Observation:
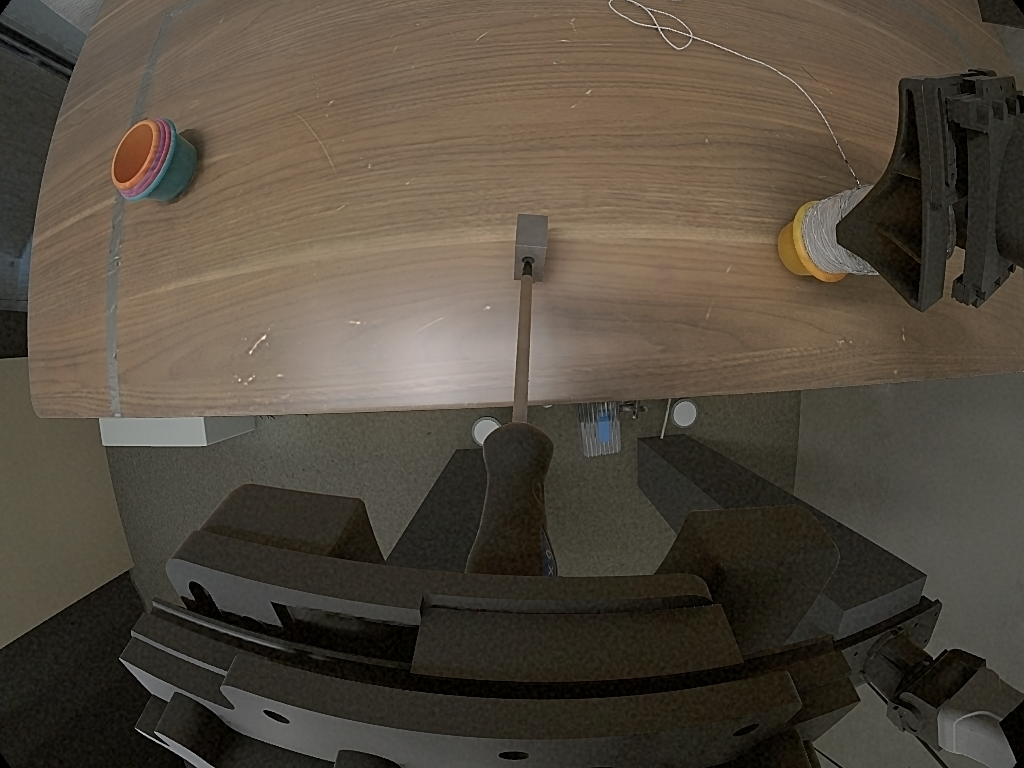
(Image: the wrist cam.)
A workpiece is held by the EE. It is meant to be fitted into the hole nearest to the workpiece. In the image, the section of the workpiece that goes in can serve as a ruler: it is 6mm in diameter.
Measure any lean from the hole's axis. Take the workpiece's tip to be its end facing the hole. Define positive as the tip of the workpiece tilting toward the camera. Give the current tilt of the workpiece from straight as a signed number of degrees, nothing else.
-9.8

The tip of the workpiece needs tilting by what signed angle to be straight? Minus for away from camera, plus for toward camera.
+9.8°

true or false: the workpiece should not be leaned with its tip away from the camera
true
